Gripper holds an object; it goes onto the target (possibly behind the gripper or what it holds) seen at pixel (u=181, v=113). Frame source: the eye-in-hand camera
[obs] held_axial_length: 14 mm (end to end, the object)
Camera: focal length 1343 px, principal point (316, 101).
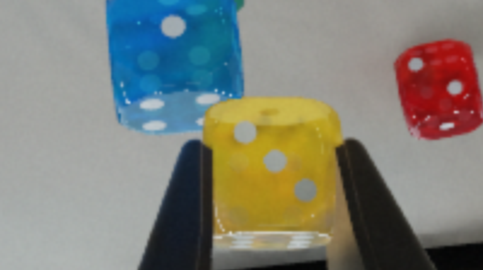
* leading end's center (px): (269, 111)
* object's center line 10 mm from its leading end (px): (270, 203)
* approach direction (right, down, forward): [-0.14, -0.91, 0.39]
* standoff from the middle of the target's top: 2 mm
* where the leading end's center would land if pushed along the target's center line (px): (266, 91)

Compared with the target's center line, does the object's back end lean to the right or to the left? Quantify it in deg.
left, 6.4°

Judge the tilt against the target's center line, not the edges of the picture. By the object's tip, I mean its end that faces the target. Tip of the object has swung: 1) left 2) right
2

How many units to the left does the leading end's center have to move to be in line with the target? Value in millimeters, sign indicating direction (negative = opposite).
9

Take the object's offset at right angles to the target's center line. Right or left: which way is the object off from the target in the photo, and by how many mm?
Right, 9 mm

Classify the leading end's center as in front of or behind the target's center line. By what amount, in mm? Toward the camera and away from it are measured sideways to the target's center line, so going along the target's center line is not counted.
in front, 3 mm

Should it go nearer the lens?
No

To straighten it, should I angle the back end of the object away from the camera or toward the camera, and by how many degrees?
Toward the camera, 8.2 degrees

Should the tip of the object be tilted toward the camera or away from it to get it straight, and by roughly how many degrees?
Away from the camera, 8.2°
